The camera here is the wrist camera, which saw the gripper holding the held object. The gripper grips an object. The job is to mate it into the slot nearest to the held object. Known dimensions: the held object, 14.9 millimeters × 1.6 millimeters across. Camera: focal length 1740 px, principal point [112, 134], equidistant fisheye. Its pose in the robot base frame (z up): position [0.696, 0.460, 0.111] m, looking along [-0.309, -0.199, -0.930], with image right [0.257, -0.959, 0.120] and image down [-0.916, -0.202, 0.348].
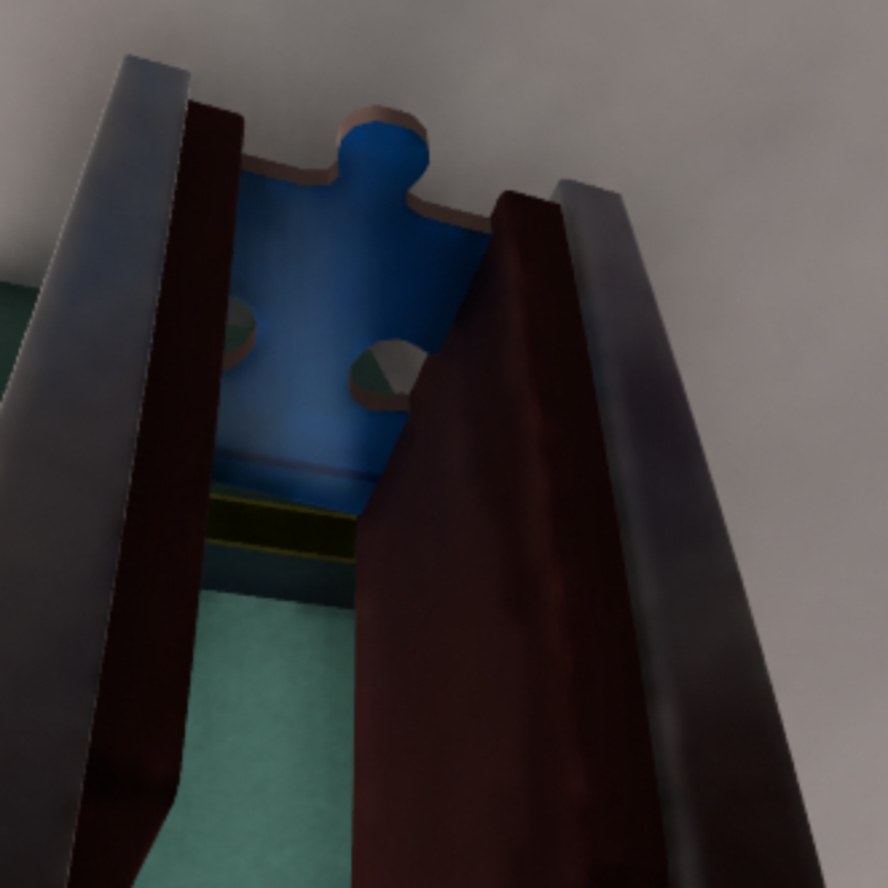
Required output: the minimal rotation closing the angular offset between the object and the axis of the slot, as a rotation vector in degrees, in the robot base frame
[0, 14, -2]
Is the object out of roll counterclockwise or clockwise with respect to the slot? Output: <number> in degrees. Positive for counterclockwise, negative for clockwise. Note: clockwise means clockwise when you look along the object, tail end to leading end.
-9
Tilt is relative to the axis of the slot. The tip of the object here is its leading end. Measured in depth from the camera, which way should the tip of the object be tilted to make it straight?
Toward the camera
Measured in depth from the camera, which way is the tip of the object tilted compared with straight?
Away from the camera
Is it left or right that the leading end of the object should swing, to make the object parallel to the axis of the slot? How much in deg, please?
right, 3°
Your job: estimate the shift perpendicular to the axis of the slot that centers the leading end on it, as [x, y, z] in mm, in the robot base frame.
[0.0, -0.7, -1.8]
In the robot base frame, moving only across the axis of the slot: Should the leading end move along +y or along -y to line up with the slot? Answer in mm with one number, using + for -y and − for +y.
0.7
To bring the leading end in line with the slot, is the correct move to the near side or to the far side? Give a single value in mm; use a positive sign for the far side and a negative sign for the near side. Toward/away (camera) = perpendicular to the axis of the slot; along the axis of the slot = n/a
1.9
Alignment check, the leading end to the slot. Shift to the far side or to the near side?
far side
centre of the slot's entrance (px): [235, 521]
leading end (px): [247, 481]
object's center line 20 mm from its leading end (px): [363, 197]
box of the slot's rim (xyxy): [81, 477, 386, 563]
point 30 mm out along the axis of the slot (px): [397, 35]
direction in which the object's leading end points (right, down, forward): [-0.24, 0.81, 0.53]
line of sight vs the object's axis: 49°
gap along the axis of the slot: 3.8 mm
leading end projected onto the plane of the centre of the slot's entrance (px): [228, 536]
